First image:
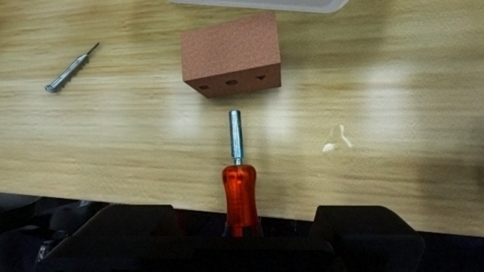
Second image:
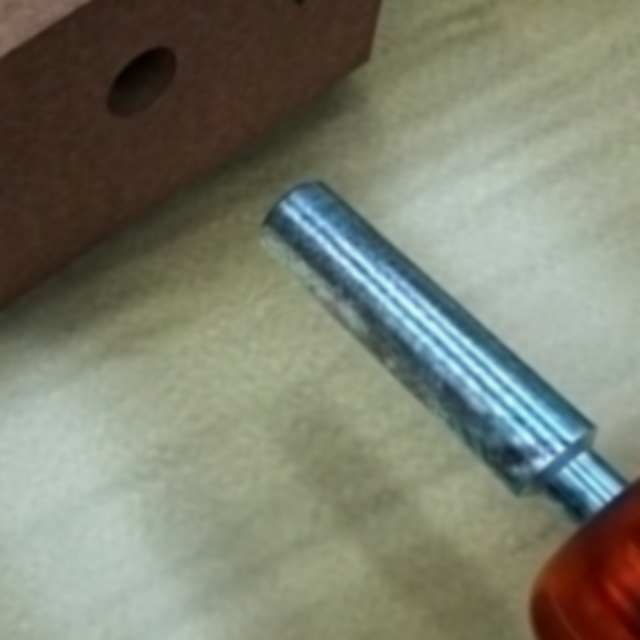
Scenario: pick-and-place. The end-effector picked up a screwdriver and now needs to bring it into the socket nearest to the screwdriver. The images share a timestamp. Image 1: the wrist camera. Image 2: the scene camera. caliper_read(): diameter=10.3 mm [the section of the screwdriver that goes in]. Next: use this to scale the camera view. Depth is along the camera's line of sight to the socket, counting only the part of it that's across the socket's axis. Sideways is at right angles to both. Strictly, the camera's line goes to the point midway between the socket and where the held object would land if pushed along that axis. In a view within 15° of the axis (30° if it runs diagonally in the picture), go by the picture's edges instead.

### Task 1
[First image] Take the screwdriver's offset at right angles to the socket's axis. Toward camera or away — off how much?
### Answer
3.1 mm toward the camera.
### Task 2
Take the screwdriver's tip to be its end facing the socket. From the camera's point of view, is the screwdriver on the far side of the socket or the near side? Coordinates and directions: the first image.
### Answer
The near side
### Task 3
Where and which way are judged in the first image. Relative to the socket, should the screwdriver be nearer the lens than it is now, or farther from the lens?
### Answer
Farther
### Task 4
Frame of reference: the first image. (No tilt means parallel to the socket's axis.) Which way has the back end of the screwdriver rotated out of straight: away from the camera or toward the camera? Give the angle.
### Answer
Toward the camera, 5.0°
